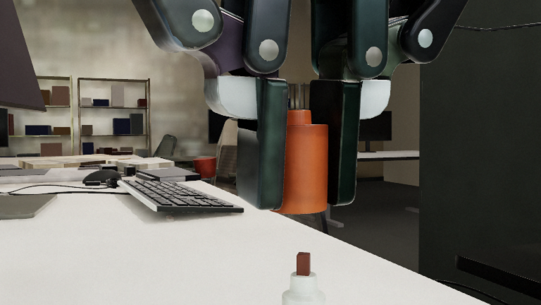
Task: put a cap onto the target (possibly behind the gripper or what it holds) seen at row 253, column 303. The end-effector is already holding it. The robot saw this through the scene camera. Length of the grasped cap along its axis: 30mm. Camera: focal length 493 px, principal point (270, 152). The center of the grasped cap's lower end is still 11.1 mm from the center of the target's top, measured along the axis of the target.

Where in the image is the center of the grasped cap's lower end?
(297, 209)
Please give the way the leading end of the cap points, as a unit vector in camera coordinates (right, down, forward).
[0.02, 1.00, 0.05]
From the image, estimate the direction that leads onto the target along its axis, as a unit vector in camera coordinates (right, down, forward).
[0.01, 1.00, 0.04]
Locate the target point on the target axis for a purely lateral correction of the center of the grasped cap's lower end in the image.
(303, 214)
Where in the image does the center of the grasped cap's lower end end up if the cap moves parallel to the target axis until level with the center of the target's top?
(297, 245)
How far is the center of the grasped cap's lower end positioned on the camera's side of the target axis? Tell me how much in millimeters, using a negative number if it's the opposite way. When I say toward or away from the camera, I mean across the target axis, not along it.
-10
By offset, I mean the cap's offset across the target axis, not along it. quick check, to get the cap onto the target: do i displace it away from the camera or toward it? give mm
toward the camera, 10 mm
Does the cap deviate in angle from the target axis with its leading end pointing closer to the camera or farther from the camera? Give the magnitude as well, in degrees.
0 degrees
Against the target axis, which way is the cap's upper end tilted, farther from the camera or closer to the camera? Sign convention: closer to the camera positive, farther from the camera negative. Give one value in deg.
0
